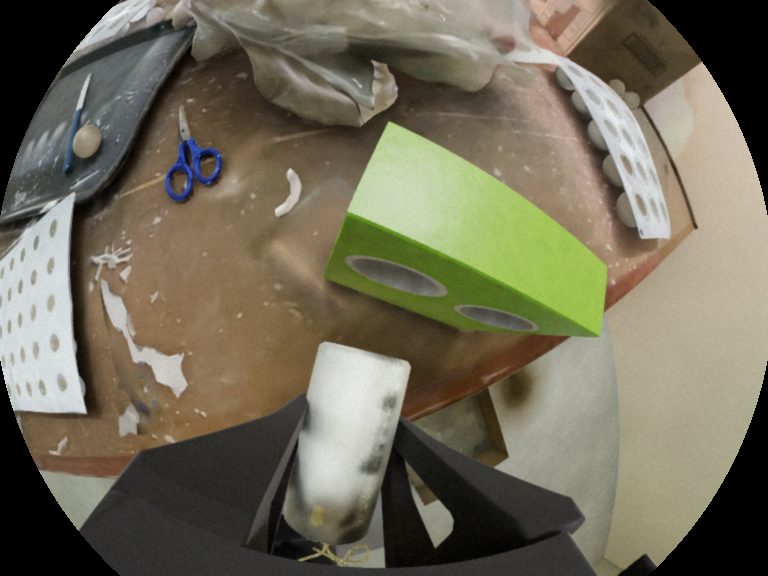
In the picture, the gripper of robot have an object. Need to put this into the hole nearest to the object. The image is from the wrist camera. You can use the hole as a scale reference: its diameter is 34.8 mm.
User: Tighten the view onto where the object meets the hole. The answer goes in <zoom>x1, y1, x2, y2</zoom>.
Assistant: <zoom>180, 146, 610, 576</zoom>
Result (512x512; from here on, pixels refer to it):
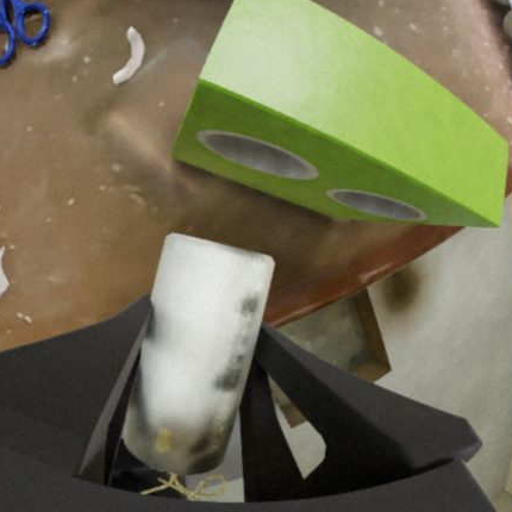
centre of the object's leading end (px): [221, 245]
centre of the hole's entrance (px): [256, 157]
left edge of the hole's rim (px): [204, 140]
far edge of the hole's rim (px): [252, 167]
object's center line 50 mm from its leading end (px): [185, 394]
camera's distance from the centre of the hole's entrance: 10.2 cm

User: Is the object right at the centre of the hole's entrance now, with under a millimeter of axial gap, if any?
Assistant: no
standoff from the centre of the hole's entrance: 29.8 mm
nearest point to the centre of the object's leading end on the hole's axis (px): [226, 247]
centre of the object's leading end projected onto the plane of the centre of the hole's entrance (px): [252, 155]

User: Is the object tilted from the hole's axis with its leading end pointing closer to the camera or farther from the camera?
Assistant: farther

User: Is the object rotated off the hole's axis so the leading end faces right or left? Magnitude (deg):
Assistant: left, 5 degrees

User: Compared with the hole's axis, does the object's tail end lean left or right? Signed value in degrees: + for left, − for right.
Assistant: -5

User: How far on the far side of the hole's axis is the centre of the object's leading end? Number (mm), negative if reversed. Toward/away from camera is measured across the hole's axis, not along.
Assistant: -0.8
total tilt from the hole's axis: 8 degrees
